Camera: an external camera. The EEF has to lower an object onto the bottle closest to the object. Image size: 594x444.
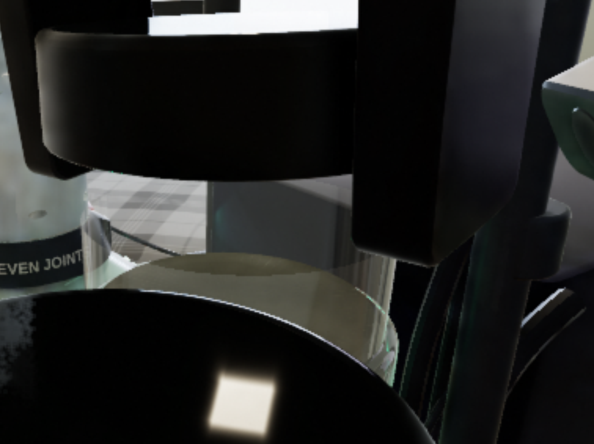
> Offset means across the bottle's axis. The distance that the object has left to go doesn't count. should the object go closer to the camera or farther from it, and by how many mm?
farther from the camera, 2.7 mm
